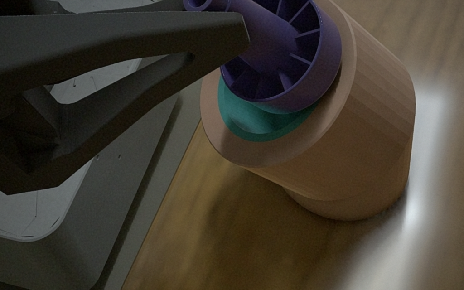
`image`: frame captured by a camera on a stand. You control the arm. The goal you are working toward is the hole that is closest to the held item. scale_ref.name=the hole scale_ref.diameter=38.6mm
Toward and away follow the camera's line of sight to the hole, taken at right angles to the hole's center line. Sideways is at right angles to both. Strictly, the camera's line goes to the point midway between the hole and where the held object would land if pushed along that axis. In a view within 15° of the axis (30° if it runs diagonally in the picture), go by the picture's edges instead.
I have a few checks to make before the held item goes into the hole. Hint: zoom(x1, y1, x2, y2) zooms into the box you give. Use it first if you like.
zoom(184, 0, 464, 280)
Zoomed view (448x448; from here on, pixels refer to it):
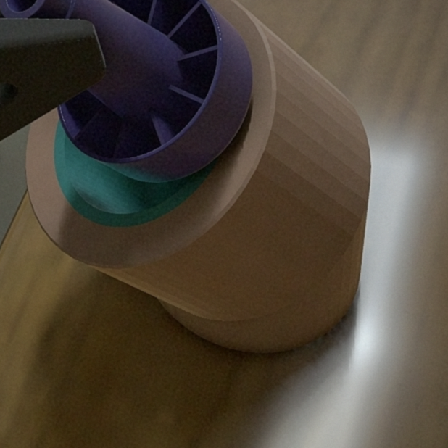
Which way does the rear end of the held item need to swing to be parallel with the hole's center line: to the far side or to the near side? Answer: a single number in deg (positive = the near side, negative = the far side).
-4
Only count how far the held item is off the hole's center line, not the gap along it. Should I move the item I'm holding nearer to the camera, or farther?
I should move it farther.
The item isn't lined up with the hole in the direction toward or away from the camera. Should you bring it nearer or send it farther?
Farther
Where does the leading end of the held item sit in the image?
(176, 99)
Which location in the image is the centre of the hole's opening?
(140, 122)
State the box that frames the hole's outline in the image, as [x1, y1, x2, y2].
[64, 34, 223, 213]
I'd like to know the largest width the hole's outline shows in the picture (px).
193 px
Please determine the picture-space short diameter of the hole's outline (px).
141 px
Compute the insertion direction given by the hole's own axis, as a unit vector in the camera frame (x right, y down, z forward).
[0.61, 0.30, 0.73]
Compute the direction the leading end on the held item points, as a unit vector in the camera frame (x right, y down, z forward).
[0.56, 0.27, 0.78]
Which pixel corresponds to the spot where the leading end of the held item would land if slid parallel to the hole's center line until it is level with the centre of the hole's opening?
(182, 103)
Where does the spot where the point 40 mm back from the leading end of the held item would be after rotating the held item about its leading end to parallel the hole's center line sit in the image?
(48, 10)
